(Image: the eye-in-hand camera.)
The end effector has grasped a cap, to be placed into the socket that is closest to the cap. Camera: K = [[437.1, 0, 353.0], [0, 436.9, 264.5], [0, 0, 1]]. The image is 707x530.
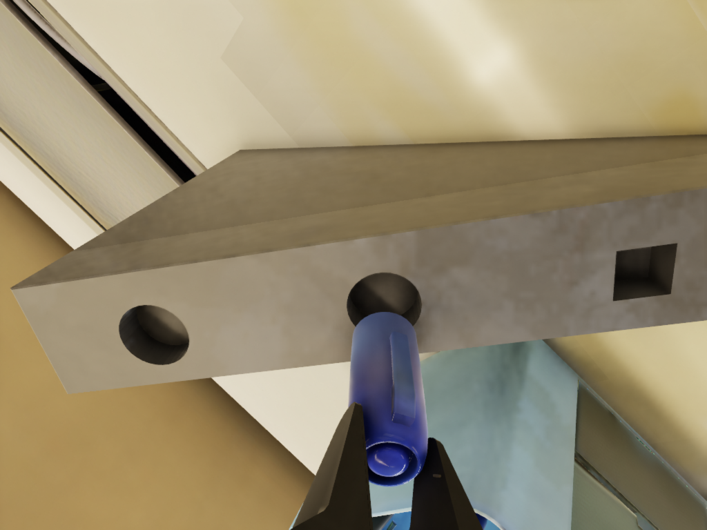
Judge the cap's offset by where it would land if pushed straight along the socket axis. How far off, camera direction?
7 mm too far from the camera.
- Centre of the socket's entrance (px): (384, 306)
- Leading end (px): (384, 338)
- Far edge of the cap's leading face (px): (385, 364)
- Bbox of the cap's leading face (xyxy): [352, 310, 416, 364]
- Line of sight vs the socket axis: 29°
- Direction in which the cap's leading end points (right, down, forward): [0.04, -0.41, 0.91]
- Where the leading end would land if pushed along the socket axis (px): (383, 327)
